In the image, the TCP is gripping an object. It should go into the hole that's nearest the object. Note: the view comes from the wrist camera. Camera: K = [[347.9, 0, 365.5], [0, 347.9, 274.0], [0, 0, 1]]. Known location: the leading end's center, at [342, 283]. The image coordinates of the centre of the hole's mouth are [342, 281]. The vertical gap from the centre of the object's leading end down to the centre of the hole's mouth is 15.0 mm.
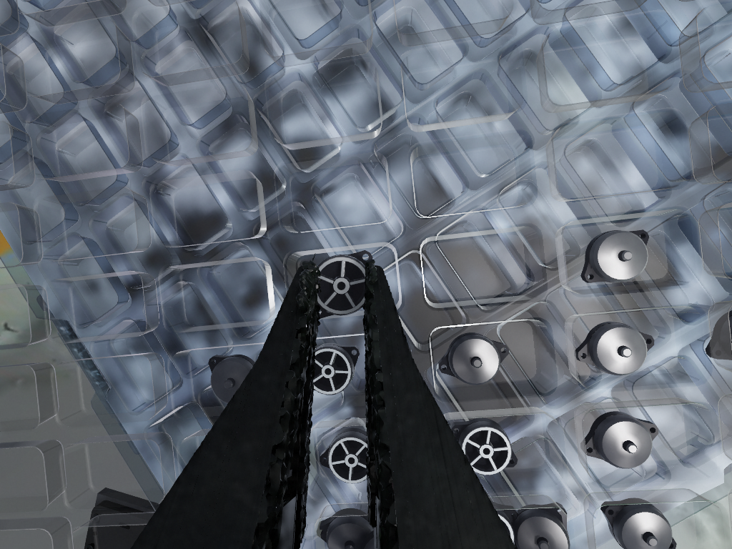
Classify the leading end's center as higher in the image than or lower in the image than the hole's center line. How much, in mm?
Lower, 0.2 mm
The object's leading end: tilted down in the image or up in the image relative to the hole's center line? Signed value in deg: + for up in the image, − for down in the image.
3
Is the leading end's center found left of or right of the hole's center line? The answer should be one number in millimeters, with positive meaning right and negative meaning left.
2.1
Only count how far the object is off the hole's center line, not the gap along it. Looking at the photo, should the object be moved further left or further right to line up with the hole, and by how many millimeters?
Further left, 2.1 mm
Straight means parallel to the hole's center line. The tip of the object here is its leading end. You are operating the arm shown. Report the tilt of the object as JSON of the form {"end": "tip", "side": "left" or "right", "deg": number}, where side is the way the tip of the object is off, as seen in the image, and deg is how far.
{"end": "tip", "side": "left", "deg": 7}
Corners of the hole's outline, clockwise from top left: [283, 252], [396, 239], [404, 312], [291, 323]
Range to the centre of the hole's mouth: 12.8 cm
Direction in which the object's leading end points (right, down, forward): [-0.03, -0.06, 1.00]
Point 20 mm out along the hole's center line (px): [332, 283]
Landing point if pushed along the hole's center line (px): [348, 282]
